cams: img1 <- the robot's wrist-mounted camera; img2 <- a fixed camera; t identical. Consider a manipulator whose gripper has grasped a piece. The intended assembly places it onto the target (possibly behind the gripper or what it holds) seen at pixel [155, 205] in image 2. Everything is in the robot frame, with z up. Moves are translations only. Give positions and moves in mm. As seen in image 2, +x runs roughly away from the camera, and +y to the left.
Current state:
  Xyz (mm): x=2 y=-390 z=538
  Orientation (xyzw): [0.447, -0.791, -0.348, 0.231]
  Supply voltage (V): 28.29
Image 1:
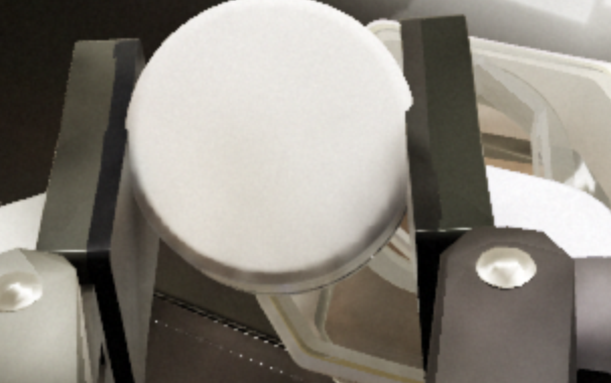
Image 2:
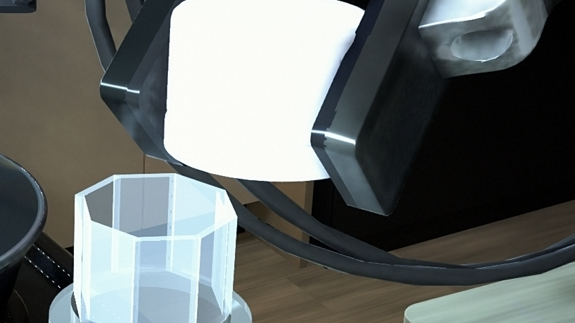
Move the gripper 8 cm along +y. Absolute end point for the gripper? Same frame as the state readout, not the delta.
x=2 y=-310 z=538
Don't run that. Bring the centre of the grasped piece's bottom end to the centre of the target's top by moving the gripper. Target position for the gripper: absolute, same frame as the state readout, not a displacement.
x=10 y=-372 z=523
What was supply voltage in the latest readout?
28.29 V
